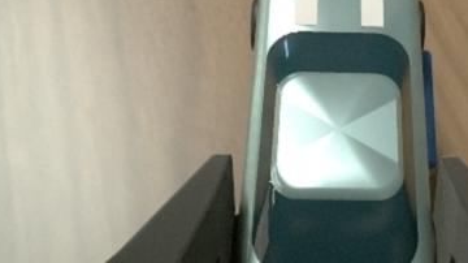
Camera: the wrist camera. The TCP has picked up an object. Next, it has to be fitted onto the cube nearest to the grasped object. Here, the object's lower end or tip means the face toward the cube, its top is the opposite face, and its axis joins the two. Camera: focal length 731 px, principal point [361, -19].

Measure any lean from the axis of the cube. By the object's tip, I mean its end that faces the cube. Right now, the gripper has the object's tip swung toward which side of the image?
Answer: Right

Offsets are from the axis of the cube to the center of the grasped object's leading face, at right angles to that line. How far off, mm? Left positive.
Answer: 3.9 mm

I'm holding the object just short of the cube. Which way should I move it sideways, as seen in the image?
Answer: Right.

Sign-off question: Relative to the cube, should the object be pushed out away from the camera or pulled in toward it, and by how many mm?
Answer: Out away from the camera, 12.3 mm

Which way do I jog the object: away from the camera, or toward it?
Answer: away
